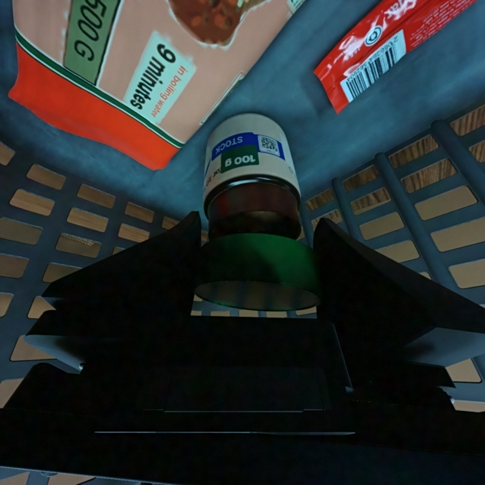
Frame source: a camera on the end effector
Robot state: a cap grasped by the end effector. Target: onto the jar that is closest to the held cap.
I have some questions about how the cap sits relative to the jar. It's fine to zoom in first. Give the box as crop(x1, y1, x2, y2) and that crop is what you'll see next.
crop(140, 120, 340, 320)
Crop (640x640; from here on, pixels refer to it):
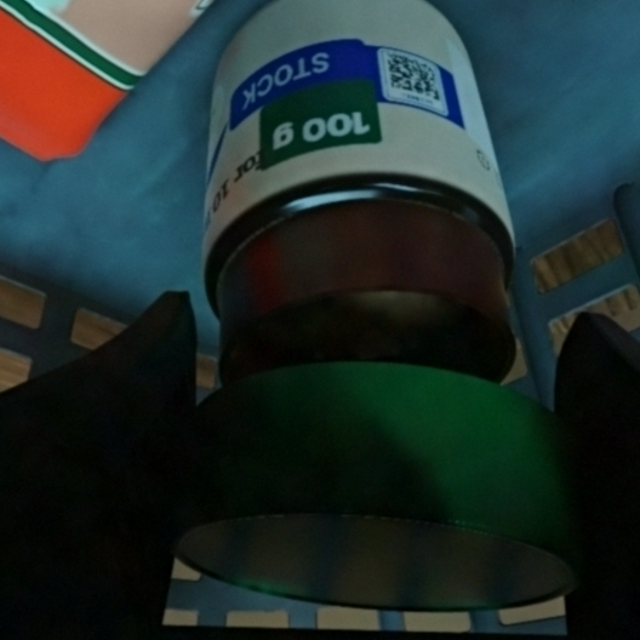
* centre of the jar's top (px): [366, 374]
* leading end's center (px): [376, 455]
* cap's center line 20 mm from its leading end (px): [369, 570]
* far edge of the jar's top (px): [372, 433]
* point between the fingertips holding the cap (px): [383, 338]
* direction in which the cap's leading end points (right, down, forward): [0.09, -0.88, 0.46]
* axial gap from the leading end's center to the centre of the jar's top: 21.0 mm
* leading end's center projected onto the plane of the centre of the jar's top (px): [367, 353]
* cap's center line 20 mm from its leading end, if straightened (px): [387, 571]
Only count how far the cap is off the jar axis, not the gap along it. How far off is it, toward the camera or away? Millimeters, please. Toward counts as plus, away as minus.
+8.2 mm
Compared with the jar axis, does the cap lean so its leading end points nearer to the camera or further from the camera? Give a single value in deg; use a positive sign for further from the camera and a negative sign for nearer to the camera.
1
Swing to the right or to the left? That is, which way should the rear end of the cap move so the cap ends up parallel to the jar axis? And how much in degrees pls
right, 8 degrees
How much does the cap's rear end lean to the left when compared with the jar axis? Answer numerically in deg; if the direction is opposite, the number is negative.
8
